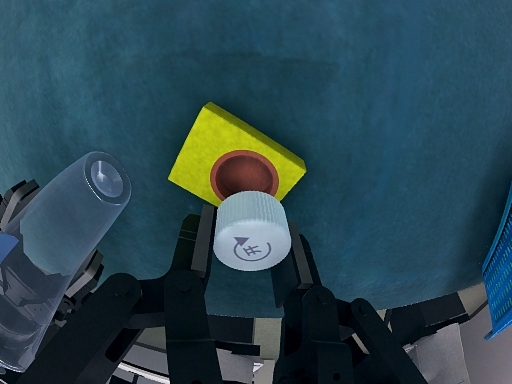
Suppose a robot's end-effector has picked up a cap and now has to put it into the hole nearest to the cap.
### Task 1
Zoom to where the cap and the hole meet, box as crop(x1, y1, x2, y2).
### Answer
crop(140, 110, 320, 290)
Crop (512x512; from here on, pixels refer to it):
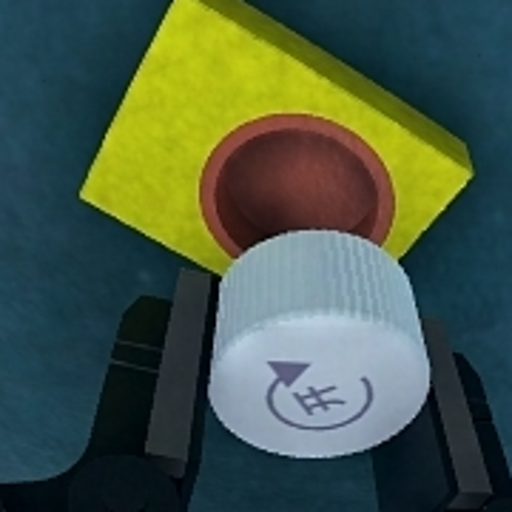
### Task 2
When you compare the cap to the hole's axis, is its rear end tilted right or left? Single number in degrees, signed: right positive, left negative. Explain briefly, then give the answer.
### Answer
Leading end at [314, 309]
10 mm back along its center line: [317, 354]
If it were straight, that would be at [308, 353]
The difference has a component of 8.9 px right
At about 6.77 px/mm, that's 8.9 / 6.77 = 1.3 mm
Its rear end leans asin(1.3 / 10) = 7° that way, so its leading end points left
Answer: 7
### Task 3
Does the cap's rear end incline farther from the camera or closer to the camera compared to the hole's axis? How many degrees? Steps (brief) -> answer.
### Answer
Leading end at [314, 309]
10 mm back along its center line: [317, 354]
If it were straight, that would be at [308, 353]
The difference has a component of 0.2 px farther from the camera
At about 4.78 px/mm, that's 0.2 / 4.78 = 0.0 mm
Its rear end leans asin(0.0 / 10) = 0° that way
Answer: 0°
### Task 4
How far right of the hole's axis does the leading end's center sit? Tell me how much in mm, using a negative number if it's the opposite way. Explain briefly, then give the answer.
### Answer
Leading end at [314, 309], hole at [295, 204]
Gap along the axis ≈ 29.3 mm
Pushed straight in, it lands at [327, 213]
Its miss has a component of 32.5 px right
Scale that way ≈ 5.07 px/mm
Offset = 32.5 / 5.07 = 6.4 mm
Answer: 6.4
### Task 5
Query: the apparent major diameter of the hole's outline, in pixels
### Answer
165
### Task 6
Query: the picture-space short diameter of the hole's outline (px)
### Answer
140
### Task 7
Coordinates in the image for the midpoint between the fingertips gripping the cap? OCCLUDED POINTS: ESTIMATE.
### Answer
[299, 359]
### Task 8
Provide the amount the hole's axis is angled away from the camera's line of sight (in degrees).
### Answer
32
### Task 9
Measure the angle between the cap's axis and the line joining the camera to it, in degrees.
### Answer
42
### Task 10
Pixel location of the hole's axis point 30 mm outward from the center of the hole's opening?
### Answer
[274, 302]
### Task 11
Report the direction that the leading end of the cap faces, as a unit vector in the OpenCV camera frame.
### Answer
[-0.06, -0.57, 0.82]
